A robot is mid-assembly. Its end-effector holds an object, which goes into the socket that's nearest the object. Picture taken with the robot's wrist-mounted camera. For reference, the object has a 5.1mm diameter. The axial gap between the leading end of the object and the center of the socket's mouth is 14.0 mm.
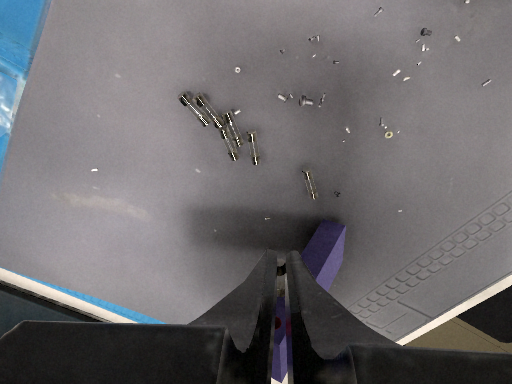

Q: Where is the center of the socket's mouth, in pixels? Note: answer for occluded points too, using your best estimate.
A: x=273, y=322

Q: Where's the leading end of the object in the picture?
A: x=280, y=293

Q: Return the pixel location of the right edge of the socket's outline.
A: x=280, y=322

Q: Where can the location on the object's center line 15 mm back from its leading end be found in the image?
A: x=279, y=270

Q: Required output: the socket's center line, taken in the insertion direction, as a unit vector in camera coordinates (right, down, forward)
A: [0.07, 0.82, 0.57]

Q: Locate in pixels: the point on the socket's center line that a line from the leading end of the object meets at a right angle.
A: x=272, y=303

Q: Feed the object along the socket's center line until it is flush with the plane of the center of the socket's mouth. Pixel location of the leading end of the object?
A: x=281, y=312

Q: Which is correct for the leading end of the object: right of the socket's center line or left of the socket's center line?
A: Right

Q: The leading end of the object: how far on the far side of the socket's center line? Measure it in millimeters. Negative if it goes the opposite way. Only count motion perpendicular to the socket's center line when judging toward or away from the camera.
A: 5.1

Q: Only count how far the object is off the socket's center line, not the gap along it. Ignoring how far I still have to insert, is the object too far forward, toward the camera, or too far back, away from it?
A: It's too far back.

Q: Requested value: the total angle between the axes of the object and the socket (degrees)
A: 0 deg
